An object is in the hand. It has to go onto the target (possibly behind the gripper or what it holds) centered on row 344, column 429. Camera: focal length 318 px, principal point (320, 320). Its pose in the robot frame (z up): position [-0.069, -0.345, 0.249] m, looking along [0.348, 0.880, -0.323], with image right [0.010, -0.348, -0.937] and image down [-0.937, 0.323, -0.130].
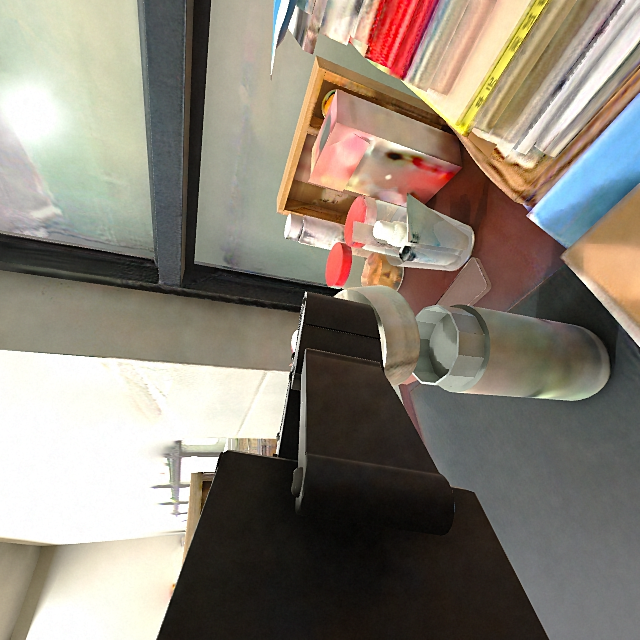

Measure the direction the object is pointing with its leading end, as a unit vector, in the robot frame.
[0.28, 0.13, -0.95]

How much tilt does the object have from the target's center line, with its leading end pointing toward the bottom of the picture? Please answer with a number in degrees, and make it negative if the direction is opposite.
-12.9

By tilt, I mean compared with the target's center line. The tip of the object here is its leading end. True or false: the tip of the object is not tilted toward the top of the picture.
False

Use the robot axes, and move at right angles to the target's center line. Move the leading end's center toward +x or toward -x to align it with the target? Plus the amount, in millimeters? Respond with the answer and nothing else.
+x, 1.8 mm

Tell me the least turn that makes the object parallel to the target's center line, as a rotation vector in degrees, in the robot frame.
[-8, 17, 0]

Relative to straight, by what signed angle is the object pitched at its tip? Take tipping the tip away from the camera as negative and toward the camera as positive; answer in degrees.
-13.0°

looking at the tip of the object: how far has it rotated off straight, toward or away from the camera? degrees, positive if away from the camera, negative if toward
+13.0°

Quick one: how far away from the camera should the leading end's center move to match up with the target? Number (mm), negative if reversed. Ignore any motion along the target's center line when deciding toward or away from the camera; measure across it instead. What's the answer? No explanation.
9.6

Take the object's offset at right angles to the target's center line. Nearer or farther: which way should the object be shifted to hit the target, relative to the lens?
Farther
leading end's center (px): (379, 335)
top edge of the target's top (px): (433, 304)
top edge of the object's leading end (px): (377, 285)
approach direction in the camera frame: [0.94, 0.13, 0.32]
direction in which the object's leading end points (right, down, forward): [0.85, -0.10, 0.52]
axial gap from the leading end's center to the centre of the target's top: 44.0 mm
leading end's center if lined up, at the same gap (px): (372, 337)
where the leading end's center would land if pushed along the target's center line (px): (439, 343)
